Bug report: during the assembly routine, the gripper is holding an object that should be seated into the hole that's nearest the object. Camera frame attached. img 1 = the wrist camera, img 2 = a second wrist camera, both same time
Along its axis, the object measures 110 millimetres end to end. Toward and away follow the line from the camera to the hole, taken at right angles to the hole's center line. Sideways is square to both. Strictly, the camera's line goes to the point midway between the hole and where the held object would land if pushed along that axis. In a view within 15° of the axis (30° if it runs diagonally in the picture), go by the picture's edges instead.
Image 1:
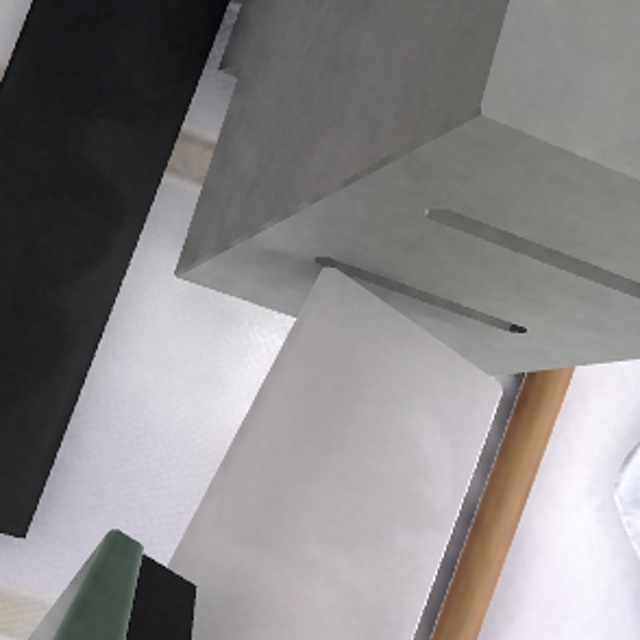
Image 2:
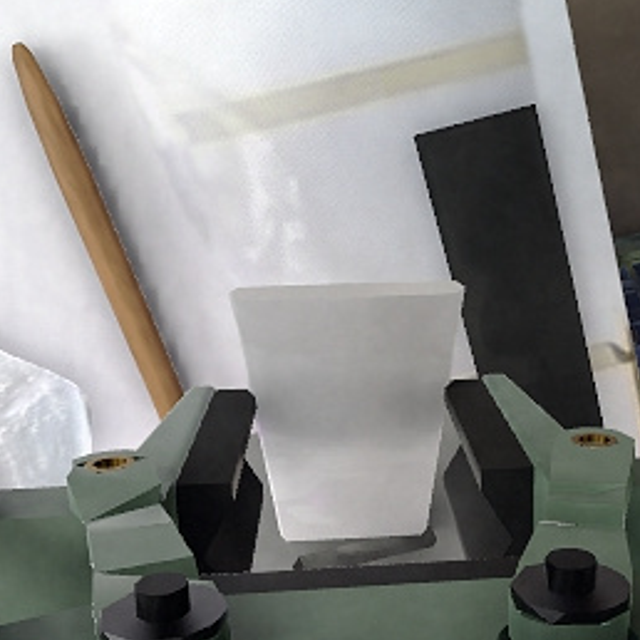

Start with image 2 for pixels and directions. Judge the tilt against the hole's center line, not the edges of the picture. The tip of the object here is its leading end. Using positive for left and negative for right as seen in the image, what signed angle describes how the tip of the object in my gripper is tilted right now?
7.5°
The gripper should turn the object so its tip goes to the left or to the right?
So the tip goes to the right.
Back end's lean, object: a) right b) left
a
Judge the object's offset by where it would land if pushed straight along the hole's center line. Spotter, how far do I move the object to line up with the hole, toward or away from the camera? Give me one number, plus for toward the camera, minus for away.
+2.7 mm
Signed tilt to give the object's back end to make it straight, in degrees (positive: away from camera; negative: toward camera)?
+27.3°
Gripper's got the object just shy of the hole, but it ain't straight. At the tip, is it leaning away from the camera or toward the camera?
Away
